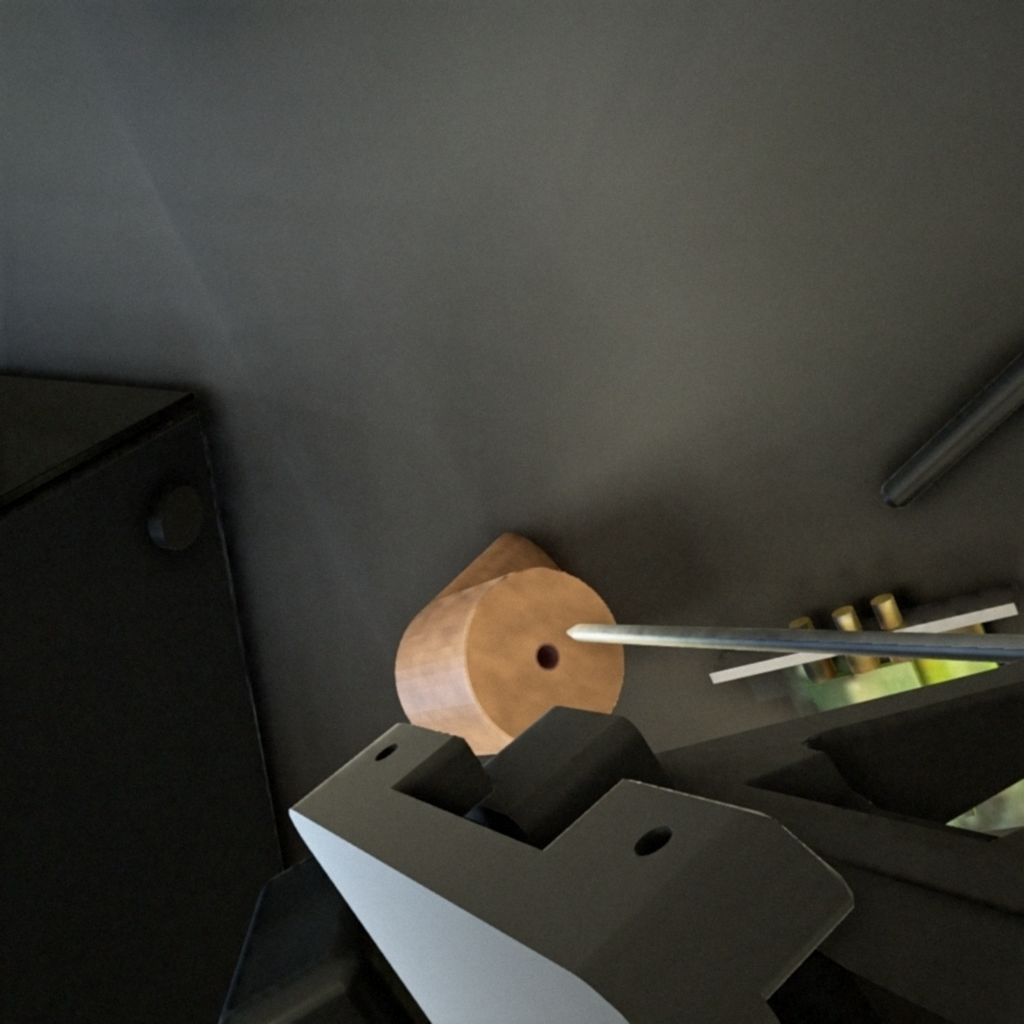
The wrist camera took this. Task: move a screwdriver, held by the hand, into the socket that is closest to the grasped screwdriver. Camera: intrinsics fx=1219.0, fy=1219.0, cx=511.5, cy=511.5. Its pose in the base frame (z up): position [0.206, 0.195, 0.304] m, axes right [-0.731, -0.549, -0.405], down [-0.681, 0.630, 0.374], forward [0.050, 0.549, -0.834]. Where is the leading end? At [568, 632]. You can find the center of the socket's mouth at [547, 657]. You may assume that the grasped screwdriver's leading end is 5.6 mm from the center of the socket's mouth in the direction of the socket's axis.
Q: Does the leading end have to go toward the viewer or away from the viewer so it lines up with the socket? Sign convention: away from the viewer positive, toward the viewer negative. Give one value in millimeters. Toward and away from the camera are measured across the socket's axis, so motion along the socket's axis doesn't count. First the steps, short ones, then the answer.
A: Leading end at [568, 632], socket at [547, 657]
Gap along the axis ≈ 5.6 mm
Pushed straight in, it lands at [556, 635]
Its miss has a component of 14.0 px away from the viewer
Scale that way ≈ 3.65 px/mm
Offset = 14.0 / 3.65 = 3.8 mm
Answer: -3.8
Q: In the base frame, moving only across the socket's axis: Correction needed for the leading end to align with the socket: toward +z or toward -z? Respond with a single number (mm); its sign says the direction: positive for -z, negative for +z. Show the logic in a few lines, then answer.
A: Move toward the bottom of the picture ≈ 4.6 mm, along [-0.83, 0.42, 0.37]
Move away from the viewer ≈ -3.8 mm, along [-0.51, -0.30, -0.80]
z: 4.6 × 0.37 + -3.8 × -0.8 = 4.7 mm
Answer: -4.7
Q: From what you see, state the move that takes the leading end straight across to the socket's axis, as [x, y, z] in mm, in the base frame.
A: [-1.8, 3.1, 4.8]
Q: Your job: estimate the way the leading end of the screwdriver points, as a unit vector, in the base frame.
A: [0.31, 0.77, -0.55]
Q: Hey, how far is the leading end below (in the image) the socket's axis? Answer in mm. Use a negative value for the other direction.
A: -4.6
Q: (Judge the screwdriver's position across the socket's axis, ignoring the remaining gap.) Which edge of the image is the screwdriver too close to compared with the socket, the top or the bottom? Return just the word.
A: top
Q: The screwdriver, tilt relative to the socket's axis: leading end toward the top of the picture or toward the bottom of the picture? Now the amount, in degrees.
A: up, 8 degrees
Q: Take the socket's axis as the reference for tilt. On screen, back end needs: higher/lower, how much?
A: Higher, 8°
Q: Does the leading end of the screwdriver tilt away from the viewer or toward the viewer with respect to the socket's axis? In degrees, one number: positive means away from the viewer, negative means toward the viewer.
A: 3
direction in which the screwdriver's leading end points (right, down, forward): [-0.43, 0.07, 0.90]
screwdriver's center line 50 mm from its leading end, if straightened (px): [689, 602]
